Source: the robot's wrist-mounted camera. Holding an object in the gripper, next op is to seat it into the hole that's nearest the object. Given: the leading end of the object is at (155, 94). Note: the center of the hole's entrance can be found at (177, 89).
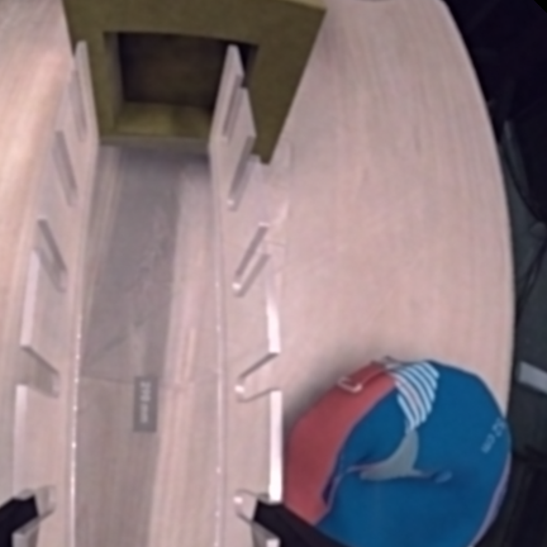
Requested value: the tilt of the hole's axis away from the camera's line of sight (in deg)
36
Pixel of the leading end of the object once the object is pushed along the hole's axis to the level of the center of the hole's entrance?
(157, 87)
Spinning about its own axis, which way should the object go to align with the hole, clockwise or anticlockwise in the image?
It should go anticlockwise.
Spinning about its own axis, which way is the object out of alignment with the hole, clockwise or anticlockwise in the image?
It's out clockwise.
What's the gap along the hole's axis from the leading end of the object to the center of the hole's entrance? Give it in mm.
7.0 mm
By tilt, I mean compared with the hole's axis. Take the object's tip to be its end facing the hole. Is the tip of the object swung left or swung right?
It's swung left.
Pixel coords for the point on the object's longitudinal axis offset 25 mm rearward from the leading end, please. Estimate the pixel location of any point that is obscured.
(154, 125)
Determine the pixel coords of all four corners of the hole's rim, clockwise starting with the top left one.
(102, 31), (259, 44), (234, 143), (114, 131)
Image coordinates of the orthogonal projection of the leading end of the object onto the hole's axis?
(176, 97)
